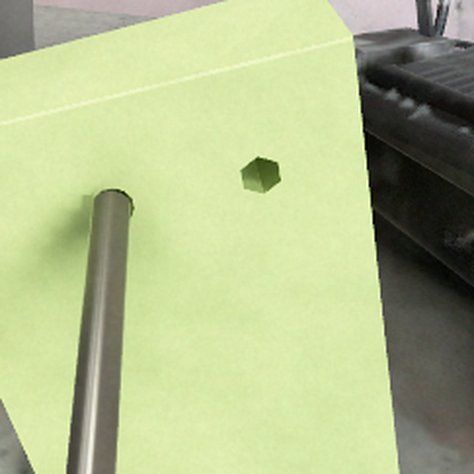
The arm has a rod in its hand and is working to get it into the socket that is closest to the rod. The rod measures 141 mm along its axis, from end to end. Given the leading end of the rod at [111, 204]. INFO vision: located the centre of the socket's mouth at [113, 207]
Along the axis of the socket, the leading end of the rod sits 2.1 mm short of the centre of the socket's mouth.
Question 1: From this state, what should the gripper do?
Swing the rod's rear end 18 deg nearer to the camera, pivoting on its leading end. Shift the rod 1.7 mm further from the camera. Then push it straight in.
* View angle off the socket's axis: 30 deg
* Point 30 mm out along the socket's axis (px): [102, 336]
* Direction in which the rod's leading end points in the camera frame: [0.08, -0.77, 0.63]
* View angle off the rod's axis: 48 deg
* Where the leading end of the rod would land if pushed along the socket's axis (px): [112, 197]
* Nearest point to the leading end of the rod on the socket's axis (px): [112, 214]
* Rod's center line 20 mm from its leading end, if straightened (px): [104, 284]
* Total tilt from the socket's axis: 18 deg
